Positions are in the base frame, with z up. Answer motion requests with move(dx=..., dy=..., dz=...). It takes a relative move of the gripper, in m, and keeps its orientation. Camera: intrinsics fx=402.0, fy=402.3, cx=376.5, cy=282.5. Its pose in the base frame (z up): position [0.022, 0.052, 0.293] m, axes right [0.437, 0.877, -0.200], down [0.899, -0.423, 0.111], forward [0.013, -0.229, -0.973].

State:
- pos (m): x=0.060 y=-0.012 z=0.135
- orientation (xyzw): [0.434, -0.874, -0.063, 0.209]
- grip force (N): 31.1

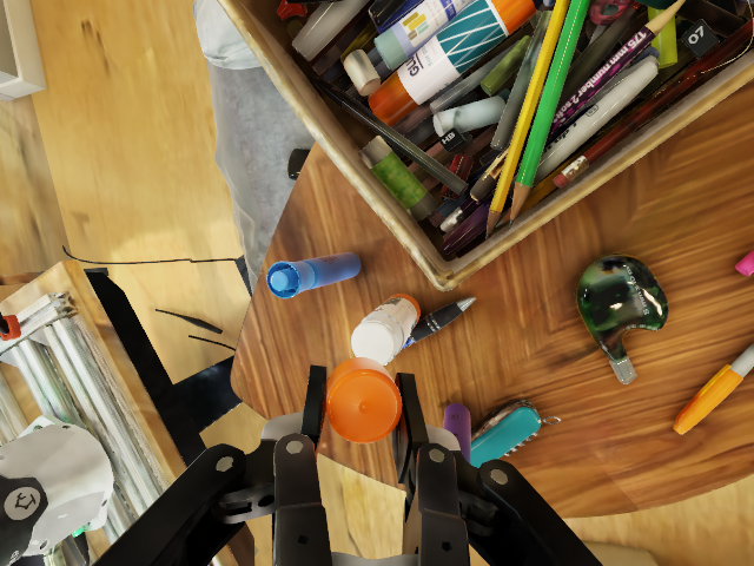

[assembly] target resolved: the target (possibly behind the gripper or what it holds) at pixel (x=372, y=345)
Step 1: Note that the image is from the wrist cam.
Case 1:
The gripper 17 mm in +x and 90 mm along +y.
move(dx=0.017, dy=0.090, dz=0.000)
